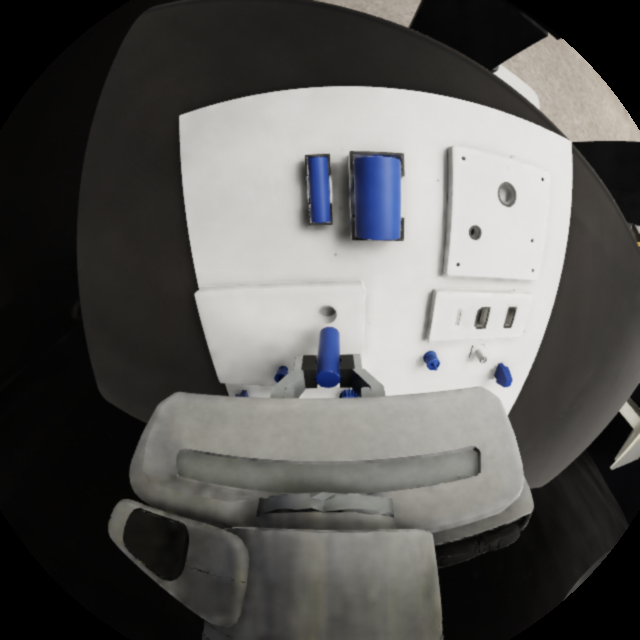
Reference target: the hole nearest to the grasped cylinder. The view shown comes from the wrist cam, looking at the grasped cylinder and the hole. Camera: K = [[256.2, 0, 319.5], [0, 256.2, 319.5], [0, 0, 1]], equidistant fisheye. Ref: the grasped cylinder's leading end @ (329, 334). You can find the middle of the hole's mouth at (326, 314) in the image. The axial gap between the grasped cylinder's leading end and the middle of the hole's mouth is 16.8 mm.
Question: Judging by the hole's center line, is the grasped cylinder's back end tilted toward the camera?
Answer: No

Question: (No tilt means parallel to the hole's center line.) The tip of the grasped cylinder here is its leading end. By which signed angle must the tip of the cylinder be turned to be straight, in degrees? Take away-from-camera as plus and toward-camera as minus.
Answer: +6°

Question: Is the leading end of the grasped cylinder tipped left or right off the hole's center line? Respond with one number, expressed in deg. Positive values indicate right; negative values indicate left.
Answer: 0

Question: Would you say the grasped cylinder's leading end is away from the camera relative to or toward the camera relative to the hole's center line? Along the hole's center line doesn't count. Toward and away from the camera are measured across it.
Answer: Away
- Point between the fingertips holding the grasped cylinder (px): (328, 360)
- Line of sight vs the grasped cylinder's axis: 36°
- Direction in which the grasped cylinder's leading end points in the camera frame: [0.05, -0.54, 0.84]
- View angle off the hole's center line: 26°
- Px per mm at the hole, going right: 1.2
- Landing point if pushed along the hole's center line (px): (330, 324)
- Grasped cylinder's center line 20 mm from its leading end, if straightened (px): (328, 348)
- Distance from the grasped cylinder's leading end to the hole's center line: 9.8 mm
